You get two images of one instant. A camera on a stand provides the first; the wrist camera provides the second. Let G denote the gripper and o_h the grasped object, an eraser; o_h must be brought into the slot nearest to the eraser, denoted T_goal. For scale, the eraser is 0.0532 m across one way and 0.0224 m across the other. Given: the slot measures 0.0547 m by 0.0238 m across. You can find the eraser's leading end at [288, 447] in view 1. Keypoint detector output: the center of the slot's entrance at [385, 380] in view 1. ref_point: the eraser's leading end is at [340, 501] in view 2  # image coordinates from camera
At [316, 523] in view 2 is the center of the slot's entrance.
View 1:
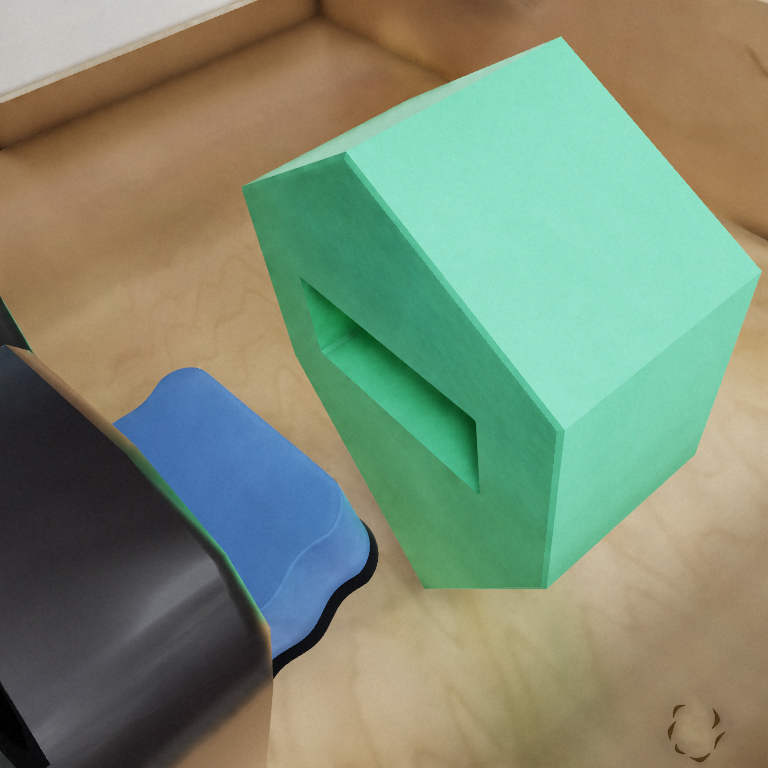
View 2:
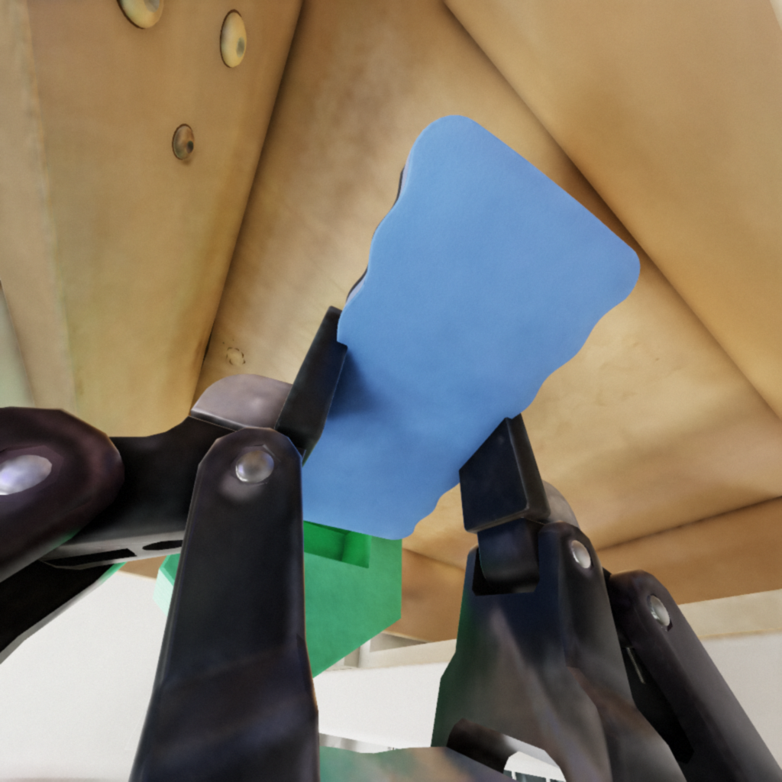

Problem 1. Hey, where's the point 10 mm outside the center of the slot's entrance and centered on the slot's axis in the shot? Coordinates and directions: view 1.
[346, 407]
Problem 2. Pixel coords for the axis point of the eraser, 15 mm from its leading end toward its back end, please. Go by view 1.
[231, 504]
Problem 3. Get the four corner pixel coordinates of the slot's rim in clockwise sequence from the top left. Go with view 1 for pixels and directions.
[299, 275], [476, 421], [479, 496], [320, 351]
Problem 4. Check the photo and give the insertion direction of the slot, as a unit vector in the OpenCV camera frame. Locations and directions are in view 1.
[0.78, -0.54, 0.33]
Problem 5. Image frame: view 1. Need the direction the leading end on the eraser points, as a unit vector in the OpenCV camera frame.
[0.68, -0.69, 0.25]
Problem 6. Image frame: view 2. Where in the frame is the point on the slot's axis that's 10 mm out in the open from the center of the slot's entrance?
[326, 514]
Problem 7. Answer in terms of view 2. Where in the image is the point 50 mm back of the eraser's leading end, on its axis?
[402, 402]
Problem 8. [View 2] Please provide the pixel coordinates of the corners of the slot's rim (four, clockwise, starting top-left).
[265, 477], [373, 514], [368, 569], [239, 535]
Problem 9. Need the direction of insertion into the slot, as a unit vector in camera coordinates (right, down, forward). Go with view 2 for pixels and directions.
[-0.54, 0.63, 0.56]
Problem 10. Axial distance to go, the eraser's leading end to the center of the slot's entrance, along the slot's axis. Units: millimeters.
24 mm
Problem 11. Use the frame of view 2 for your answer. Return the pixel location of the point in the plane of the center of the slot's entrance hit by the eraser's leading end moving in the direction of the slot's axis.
[316, 523]
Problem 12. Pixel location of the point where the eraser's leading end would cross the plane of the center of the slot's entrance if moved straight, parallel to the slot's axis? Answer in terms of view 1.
[385, 380]
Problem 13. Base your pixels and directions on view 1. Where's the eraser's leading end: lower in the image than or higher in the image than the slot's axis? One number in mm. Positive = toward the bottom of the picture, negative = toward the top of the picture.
0
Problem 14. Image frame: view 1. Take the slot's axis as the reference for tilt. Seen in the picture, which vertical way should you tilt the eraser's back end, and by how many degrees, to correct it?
Up, 11°
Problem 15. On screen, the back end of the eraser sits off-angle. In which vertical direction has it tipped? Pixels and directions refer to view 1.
Down
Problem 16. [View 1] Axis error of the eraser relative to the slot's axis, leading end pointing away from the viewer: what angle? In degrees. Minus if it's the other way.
-5
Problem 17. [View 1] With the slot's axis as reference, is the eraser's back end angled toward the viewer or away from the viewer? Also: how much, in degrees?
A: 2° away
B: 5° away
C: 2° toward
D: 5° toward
B
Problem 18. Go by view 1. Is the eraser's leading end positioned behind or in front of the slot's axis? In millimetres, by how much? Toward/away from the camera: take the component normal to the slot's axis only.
0 mm
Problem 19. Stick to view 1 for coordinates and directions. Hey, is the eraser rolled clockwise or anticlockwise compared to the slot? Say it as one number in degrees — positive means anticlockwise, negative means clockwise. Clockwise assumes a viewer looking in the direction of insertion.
1
